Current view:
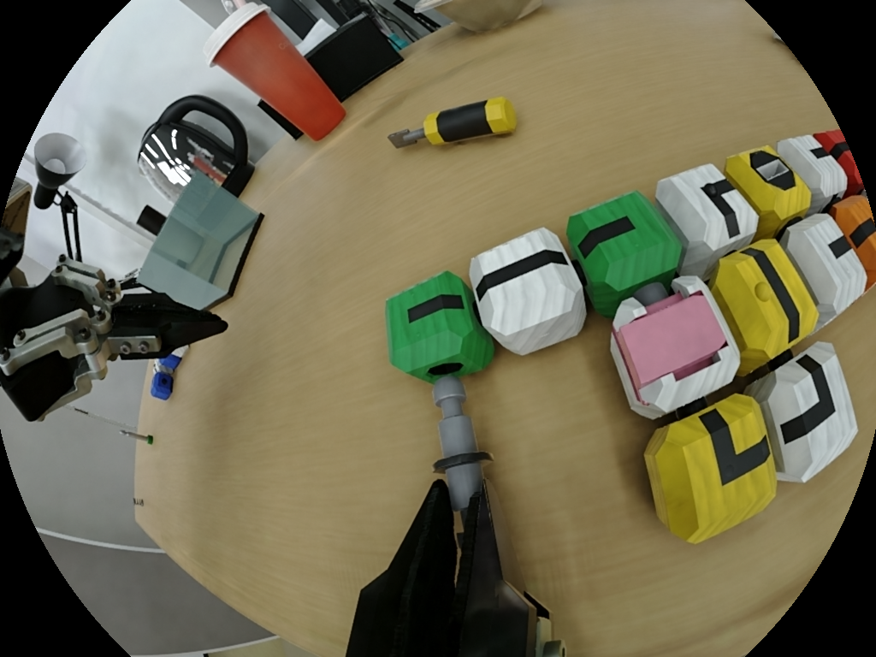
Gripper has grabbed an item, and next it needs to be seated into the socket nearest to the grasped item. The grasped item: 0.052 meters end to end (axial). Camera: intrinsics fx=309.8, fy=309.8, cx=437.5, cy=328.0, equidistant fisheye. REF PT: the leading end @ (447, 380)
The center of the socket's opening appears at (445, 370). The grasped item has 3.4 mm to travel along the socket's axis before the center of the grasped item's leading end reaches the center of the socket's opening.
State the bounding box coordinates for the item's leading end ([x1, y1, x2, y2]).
[433, 374, 460, 387]

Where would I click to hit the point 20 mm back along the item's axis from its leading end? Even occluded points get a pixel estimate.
(458, 443)

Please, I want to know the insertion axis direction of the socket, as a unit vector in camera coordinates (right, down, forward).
[-0.17, -0.88, 0.45]

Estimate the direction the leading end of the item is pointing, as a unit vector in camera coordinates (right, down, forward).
[-0.15, -0.81, 0.57]

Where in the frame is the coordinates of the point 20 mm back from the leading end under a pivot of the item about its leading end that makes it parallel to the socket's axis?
(459, 444)

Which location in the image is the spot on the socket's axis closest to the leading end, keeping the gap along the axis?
(447, 380)

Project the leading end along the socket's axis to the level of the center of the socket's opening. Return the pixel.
(445, 370)

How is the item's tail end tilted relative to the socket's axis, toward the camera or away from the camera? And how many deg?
8° toward

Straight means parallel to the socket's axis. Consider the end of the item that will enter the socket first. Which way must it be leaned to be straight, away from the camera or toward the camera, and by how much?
Toward the camera, 8°

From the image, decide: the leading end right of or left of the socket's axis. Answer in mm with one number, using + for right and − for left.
0
